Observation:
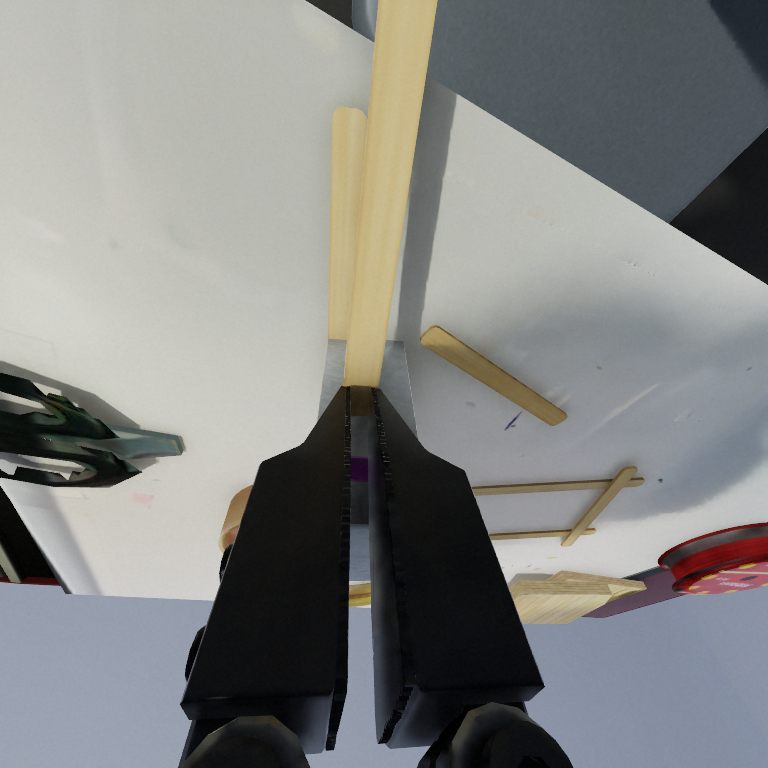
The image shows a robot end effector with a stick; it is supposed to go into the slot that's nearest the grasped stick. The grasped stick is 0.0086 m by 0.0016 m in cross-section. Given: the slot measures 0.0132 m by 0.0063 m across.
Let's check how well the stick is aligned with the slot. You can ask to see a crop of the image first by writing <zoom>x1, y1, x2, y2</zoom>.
<zoom>230, 290, 450, 510</zoom>
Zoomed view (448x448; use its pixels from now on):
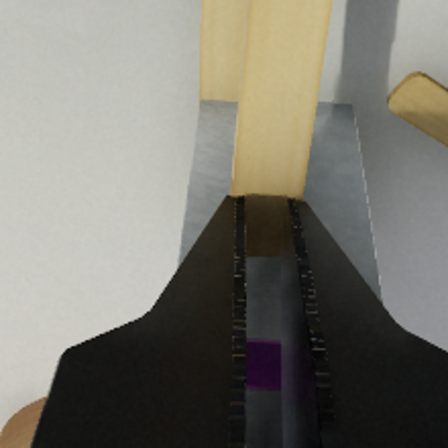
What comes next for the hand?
Swing the stick's back end 14° toward the camera, pivoting on its leading end. Turn it 7° clockwise, as seen from its back end. Move the stick 4 mm right and 10 mm toward the camera. Then slide it straight in.
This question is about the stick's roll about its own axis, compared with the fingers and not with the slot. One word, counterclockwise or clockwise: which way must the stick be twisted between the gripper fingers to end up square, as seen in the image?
clockwise
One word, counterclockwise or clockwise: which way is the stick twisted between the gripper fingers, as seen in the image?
counterclockwise
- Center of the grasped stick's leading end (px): [259, 253]
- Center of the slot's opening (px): [275, 364]
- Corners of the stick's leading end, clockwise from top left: [226, 249], [289, 249], [291, 257], [228, 257]
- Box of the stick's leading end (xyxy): [226, 249, 291, 257]
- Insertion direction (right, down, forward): [-0.13, 0.73, 0.67]
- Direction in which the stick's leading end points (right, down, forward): [-0.14, 0.87, 0.47]
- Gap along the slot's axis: 9 mm
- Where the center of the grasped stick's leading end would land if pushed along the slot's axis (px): [253, 298]
